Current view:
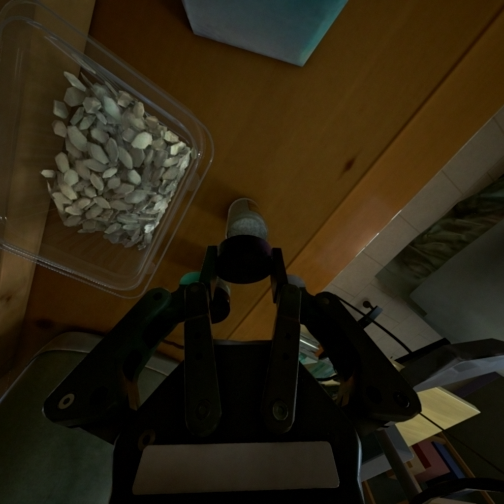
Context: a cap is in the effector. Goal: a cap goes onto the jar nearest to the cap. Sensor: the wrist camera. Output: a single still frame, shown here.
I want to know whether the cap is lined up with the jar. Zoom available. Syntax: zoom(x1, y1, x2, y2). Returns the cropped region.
zoom(160, 160, 290, 290)
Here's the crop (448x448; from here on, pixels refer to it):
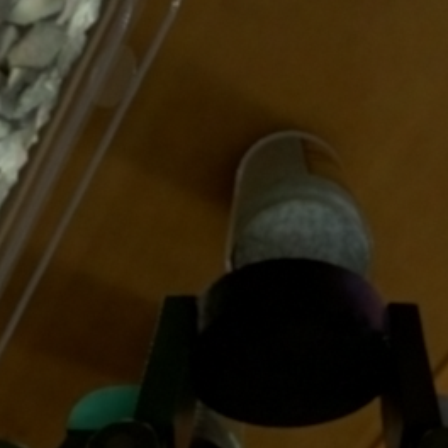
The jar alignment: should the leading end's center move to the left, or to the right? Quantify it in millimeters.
4.3 mm right
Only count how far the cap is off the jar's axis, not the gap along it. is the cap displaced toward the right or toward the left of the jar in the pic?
toward the left
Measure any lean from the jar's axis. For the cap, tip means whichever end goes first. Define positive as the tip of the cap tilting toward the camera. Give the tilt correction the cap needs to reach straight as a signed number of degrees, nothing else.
-23
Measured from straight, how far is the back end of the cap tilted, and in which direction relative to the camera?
23°, away from the camera
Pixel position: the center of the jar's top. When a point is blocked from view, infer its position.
(300, 264)
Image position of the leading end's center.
(288, 328)
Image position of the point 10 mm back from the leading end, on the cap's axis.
(290, 363)
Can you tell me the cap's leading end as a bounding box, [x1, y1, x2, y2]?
[188, 256, 387, 384]
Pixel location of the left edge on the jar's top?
(233, 270)
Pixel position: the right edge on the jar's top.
(367, 259)
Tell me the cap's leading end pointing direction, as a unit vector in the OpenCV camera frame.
[-0.06, -0.76, 0.65]
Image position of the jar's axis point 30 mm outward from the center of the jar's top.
(306, 313)
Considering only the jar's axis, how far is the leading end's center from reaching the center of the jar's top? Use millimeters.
37.1 mm
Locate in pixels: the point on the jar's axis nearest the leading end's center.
(308, 326)
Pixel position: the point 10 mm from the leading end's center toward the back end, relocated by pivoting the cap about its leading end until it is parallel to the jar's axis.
(290, 349)
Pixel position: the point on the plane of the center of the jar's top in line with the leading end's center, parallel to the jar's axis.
(285, 265)
